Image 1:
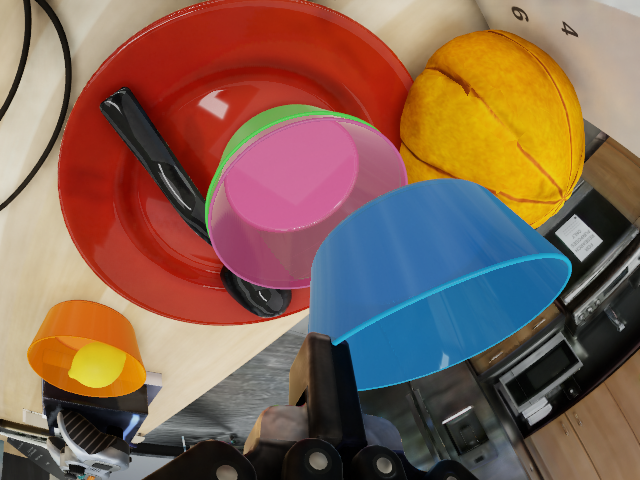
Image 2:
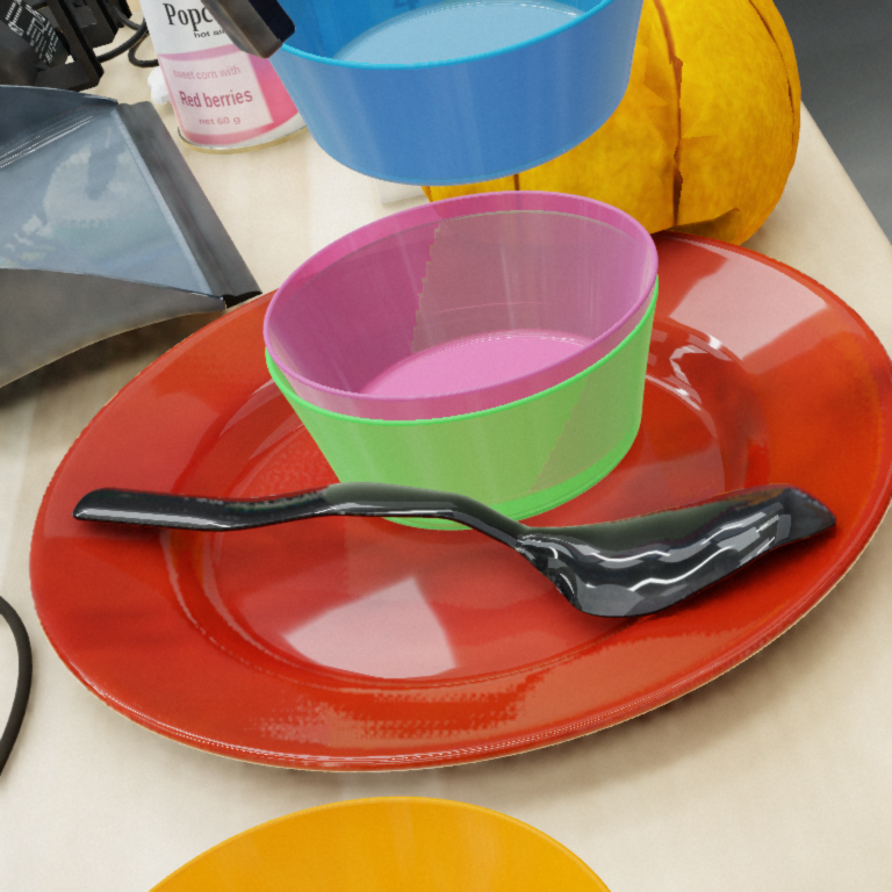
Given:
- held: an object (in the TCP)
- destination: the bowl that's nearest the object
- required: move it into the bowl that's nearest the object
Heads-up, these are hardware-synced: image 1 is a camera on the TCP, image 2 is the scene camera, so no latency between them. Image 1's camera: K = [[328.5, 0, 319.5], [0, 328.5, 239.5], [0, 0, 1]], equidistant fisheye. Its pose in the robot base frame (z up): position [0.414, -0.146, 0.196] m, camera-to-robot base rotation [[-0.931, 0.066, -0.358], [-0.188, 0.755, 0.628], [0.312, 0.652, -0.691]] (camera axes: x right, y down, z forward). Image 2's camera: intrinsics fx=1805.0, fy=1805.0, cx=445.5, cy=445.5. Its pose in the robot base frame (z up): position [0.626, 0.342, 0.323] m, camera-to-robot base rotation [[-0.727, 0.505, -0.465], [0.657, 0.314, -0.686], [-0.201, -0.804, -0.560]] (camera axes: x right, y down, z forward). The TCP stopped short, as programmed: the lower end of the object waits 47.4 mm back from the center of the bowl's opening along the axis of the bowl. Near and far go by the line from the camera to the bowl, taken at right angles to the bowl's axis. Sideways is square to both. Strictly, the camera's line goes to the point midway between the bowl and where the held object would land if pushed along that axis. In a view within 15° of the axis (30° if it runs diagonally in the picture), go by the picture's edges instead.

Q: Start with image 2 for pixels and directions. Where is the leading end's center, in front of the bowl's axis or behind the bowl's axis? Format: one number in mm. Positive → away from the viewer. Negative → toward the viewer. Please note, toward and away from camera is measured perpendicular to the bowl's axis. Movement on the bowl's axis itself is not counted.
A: 29.1
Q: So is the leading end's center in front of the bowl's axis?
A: no
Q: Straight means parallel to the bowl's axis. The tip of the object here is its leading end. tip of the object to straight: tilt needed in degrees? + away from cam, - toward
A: -10°
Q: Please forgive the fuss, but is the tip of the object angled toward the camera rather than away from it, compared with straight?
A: No
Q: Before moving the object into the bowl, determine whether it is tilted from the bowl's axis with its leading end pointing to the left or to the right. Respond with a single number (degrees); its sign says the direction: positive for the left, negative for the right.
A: 2
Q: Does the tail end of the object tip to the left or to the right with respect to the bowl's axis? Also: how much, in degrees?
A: right, 2°
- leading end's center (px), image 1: (408, 251)
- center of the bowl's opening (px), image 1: (315, 217)
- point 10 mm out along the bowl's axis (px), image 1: (321, 228)
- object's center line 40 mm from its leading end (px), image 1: (440, 325)
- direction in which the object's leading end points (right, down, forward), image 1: [-0.21, -0.77, 0.61]
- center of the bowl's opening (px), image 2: (458, 287)
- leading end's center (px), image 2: (467, 92)
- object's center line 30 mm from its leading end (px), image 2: (452, 3)
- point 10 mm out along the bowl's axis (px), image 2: (452, 258)
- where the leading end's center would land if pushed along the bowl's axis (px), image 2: (497, 231)
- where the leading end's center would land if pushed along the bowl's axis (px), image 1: (368, 195)
